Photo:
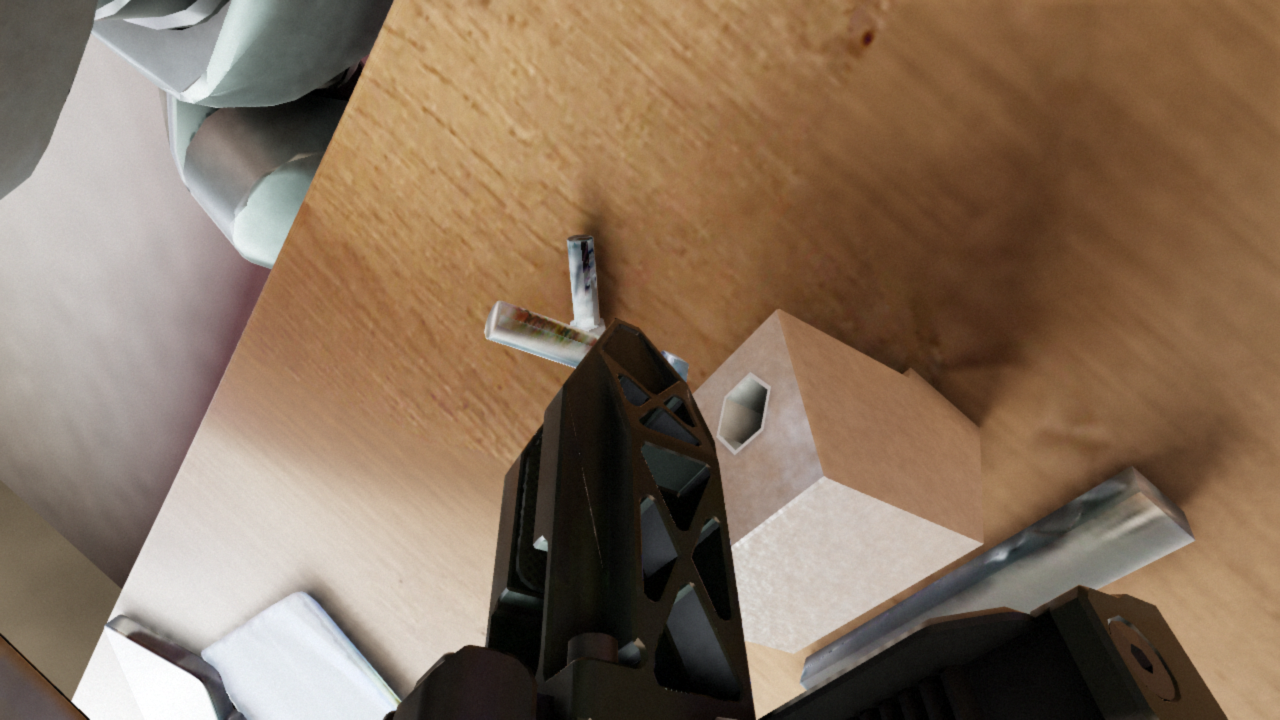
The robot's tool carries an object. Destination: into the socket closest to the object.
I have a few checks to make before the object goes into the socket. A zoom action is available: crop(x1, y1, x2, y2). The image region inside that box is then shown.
crop(450, 190, 840, 580)
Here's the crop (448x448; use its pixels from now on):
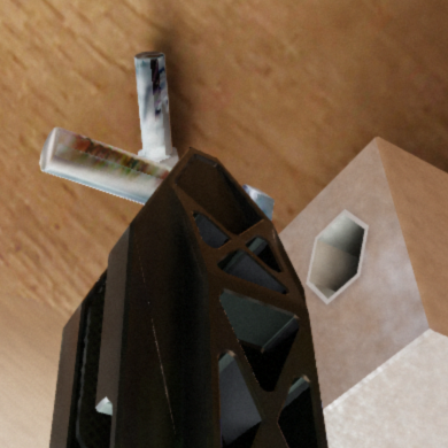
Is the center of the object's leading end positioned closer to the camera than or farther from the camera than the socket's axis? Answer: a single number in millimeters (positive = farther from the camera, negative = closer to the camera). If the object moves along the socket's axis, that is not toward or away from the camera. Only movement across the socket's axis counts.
-1.9
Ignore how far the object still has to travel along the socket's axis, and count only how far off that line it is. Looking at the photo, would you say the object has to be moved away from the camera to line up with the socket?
Yes
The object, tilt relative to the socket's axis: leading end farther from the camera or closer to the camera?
Farther
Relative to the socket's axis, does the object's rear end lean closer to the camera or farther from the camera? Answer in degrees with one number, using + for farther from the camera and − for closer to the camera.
-5
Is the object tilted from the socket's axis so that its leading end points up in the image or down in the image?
Up
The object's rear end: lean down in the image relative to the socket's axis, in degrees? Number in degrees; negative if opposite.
+4
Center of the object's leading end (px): (257, 220)
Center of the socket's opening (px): (336, 255)
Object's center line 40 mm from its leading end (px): (53, 149)
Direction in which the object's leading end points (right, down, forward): [0.83, 0.29, 0.48]
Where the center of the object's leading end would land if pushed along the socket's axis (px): (341, 257)
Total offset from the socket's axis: 1.9 mm
